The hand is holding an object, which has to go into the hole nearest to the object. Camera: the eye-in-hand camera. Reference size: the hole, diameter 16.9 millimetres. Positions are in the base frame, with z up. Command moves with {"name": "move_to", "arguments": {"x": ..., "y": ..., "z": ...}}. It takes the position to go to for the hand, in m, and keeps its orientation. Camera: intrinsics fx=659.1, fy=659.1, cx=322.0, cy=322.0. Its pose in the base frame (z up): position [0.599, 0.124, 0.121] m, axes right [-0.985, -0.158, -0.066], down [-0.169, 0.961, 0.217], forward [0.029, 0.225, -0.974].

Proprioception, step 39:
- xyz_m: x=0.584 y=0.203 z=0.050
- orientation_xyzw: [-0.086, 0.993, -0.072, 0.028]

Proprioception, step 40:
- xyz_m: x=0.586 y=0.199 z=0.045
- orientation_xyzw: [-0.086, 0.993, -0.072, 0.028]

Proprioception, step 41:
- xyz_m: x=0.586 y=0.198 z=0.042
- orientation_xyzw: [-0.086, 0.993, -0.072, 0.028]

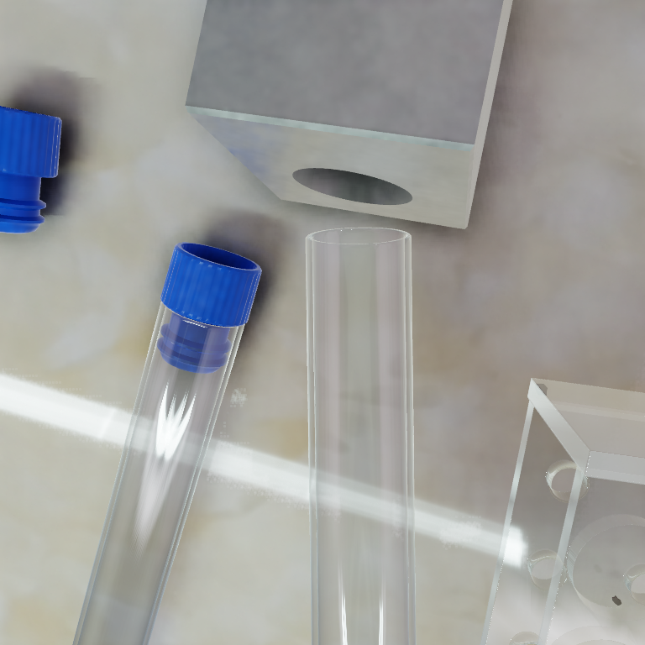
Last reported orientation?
[-0.086, 0.993, -0.072, 0.028]

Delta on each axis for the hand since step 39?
x=0.002 y=-0.005 z=-0.008

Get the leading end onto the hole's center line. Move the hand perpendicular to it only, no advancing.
{"name": "move_to", "arguments": {"x": 0.588, "y": 0.197, "z": 0.046}}
